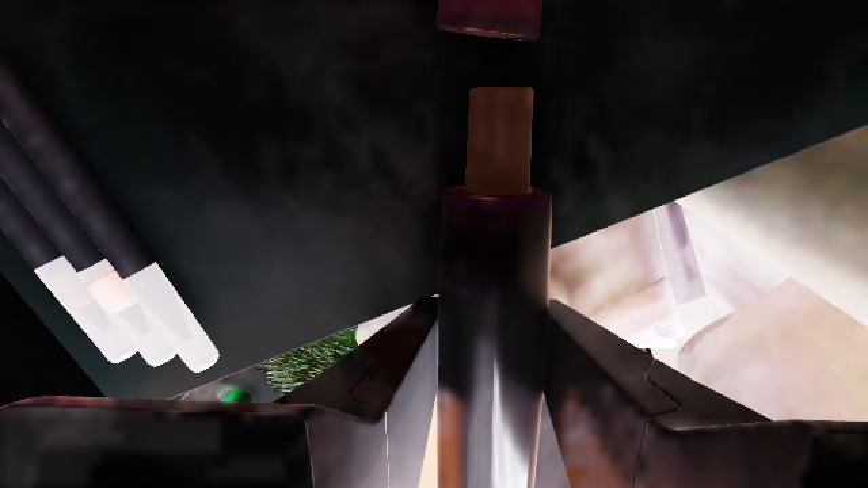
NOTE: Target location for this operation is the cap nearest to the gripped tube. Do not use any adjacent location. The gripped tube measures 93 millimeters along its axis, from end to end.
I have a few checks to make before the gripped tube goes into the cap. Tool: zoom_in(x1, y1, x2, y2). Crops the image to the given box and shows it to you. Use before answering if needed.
zoom_in(360, 0, 740, 380)
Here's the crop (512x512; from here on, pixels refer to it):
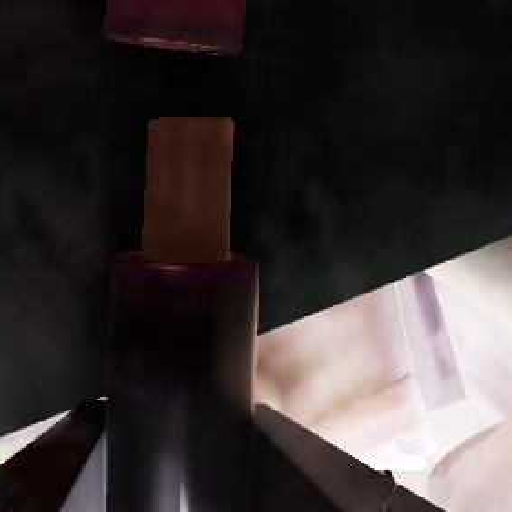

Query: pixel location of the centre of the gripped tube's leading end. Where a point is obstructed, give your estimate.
(190, 118)

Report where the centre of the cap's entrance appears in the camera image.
(170, 46)

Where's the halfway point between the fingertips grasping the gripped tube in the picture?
(163, 430)

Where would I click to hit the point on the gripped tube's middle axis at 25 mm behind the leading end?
(183, 296)

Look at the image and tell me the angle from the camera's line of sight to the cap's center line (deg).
87

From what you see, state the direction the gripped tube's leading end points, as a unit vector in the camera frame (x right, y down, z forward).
[0.00, -0.96, -0.27]

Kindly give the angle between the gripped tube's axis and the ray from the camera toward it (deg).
87

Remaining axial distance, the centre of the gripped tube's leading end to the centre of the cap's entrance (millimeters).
8.9 mm

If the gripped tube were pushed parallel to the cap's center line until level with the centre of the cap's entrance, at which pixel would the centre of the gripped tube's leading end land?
(201, 47)

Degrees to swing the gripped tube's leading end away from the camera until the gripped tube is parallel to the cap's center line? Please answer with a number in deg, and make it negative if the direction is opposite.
-5

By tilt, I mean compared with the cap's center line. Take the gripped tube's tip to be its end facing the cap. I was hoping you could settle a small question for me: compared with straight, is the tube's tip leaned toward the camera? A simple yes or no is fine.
No

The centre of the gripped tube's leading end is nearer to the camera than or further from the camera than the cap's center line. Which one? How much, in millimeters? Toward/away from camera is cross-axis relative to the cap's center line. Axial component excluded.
Hard to tell from this view: probably between 16.0 mm nearer and 1.0 mm nearer. A closer look or another angle would help.
